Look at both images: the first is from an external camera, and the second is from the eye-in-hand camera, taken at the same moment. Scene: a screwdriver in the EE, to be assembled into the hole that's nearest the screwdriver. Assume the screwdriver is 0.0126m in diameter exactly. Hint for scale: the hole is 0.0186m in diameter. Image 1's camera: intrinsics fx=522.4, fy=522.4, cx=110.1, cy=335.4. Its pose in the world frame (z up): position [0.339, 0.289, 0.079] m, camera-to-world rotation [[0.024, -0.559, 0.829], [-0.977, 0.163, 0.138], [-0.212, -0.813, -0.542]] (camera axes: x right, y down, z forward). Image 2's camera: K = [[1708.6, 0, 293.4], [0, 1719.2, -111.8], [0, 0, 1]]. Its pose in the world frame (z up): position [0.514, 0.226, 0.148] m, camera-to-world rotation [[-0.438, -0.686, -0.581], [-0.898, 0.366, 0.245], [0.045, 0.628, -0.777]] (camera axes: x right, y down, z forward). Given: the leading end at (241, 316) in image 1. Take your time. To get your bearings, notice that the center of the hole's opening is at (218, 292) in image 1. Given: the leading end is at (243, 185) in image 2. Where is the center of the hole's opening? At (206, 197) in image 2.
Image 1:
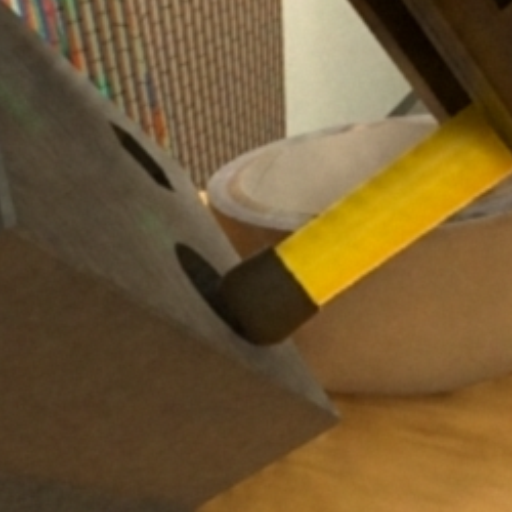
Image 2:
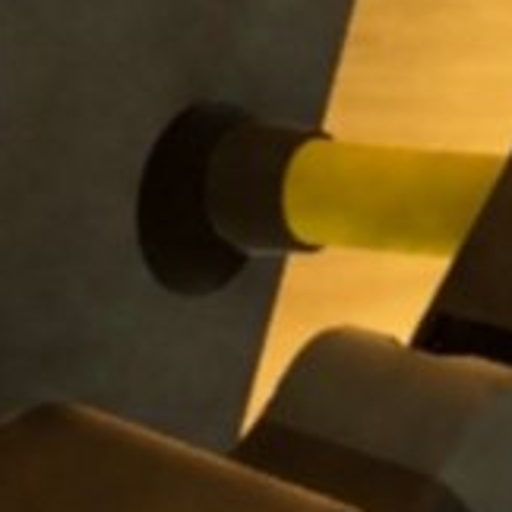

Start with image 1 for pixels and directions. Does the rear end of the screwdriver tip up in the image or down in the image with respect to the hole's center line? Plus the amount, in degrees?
Down, 1.9 degrees
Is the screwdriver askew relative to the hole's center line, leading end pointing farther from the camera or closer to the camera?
Closer
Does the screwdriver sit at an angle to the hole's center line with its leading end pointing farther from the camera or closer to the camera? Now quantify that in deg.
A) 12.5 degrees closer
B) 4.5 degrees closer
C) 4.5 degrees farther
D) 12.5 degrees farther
B
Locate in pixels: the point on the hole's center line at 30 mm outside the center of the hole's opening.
(415, 135)
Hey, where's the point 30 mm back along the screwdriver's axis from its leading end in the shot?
(447, 168)
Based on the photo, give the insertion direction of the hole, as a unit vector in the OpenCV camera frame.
[-0.69, 0.59, 0.41]
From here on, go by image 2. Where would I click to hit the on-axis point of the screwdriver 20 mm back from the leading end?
(413, 200)
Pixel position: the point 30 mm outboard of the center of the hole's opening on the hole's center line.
(472, 254)
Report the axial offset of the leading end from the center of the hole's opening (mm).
0.6 mm
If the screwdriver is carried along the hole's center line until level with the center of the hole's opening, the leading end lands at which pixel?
(238, 184)
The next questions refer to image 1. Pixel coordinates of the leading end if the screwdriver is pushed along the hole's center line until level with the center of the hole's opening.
(238, 318)
